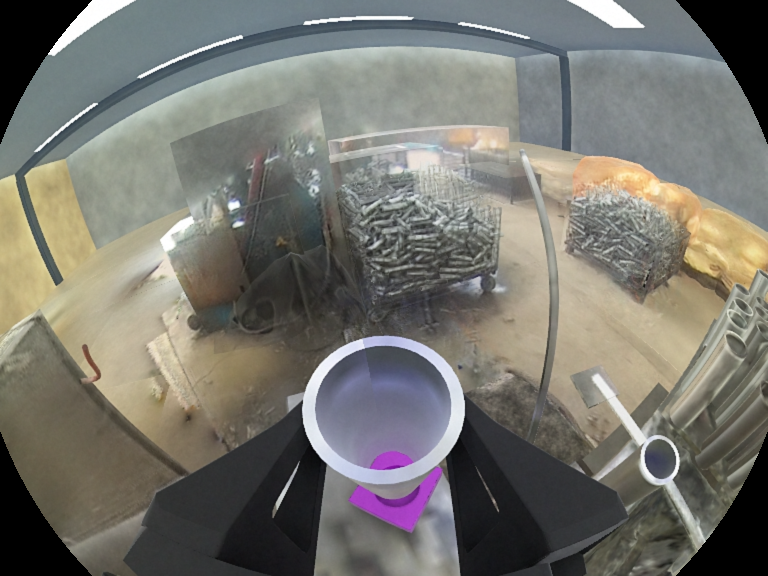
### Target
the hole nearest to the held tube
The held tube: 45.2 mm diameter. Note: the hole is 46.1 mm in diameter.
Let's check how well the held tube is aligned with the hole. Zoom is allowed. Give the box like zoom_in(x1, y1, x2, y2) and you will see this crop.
zoom_in(270, 280, 540, 550)
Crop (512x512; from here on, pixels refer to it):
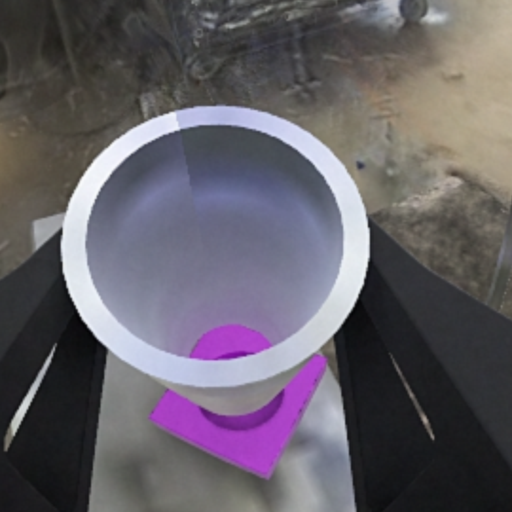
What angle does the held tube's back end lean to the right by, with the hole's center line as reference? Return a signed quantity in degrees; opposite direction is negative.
1
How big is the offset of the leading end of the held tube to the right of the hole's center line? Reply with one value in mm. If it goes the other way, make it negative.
0.8
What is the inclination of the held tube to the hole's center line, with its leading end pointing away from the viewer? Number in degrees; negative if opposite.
13
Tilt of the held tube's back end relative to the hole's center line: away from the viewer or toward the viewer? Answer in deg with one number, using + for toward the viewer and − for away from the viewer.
13
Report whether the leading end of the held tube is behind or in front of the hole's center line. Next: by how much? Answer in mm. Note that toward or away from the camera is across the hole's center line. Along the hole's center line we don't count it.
in front, 5.7 mm
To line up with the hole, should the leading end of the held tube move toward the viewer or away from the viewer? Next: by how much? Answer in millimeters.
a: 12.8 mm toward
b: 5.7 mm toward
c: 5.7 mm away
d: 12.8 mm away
c
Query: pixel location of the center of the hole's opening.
(239, 390)
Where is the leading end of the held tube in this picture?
(232, 365)
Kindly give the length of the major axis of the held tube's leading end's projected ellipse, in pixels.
107 px
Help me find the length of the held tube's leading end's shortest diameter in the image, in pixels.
99 px
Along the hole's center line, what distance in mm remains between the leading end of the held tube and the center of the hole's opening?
Can't tell exactly at this size: probably 38 to 69 mm. A closer look would help.
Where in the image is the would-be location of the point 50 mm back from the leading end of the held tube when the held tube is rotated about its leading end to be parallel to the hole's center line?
(217, 322)
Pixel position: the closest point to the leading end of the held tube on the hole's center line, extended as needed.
(226, 355)
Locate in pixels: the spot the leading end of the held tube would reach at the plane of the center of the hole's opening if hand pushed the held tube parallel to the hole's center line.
(244, 399)
